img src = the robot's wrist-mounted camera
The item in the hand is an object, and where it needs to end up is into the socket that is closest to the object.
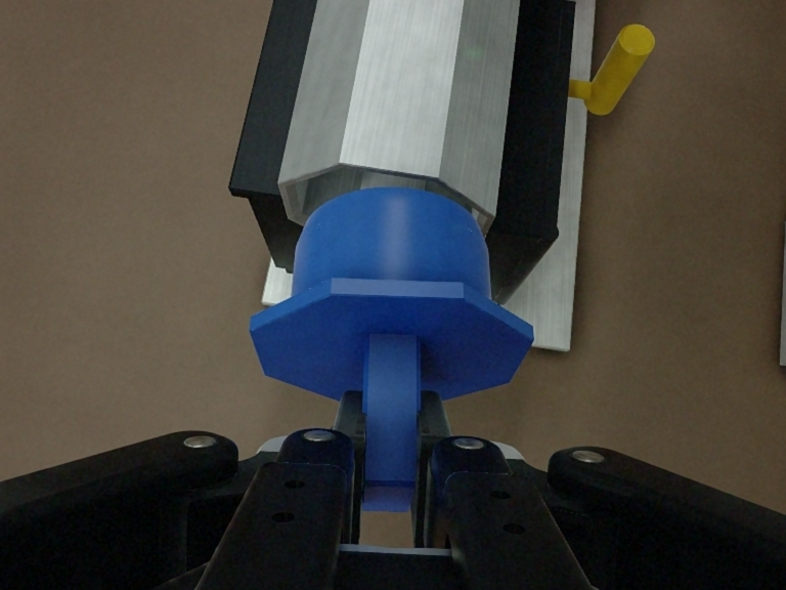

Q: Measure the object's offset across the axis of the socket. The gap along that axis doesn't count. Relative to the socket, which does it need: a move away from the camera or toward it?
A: away

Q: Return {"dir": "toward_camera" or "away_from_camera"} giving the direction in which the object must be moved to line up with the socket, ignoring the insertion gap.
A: {"dir": "away_from_camera"}

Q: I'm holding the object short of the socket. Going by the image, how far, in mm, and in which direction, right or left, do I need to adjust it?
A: 2.9 mm, left

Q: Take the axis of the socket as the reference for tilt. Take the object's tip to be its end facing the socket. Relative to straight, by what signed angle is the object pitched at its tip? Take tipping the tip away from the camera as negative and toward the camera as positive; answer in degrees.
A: -12°

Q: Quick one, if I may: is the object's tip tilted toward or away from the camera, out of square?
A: Away

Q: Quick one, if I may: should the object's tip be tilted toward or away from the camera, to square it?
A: Toward

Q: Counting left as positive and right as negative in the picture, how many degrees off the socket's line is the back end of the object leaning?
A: -7°

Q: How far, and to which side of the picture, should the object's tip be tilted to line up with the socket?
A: 7° to the right

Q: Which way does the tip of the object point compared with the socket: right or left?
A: Left
